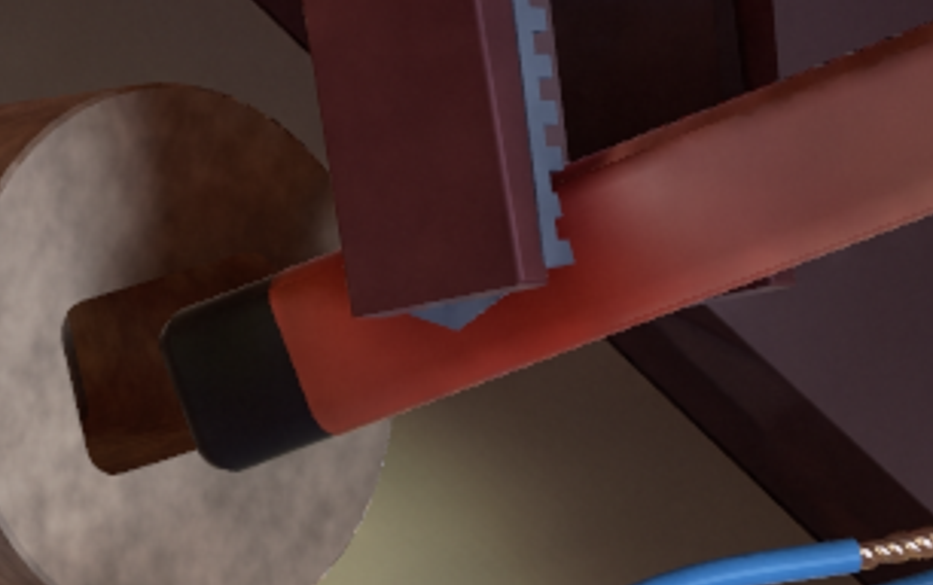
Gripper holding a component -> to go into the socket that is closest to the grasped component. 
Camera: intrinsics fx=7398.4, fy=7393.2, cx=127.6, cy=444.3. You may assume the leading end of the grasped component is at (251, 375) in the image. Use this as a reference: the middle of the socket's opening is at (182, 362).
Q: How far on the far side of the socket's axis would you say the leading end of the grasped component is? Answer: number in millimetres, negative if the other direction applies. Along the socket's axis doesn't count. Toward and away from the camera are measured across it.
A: 0.3

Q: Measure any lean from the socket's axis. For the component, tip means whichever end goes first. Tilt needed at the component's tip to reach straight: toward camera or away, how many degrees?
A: Away, 10°

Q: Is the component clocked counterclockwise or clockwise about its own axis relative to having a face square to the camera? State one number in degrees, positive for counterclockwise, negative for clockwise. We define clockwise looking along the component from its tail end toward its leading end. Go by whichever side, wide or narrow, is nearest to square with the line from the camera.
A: 0

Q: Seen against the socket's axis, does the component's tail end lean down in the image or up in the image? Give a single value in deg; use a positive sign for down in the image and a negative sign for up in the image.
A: -12

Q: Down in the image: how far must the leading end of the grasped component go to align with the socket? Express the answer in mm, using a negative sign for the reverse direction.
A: -1.8

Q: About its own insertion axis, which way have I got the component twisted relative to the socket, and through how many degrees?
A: Counterclockwise, through 2 degrees.

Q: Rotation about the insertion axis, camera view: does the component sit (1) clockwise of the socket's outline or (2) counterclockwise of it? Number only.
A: 2

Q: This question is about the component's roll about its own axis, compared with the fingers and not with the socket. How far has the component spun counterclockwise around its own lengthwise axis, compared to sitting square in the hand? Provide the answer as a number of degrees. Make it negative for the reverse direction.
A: 13
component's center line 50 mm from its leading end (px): (668, 214)
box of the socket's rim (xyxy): [54, 244, 307, 482]
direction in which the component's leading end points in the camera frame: [-0.71, 0.27, 0.65]
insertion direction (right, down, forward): [-0.61, 0.05, 0.79]
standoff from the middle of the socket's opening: 9.5 mm
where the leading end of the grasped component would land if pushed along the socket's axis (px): (186, 381)
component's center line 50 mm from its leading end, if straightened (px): (619, 342)
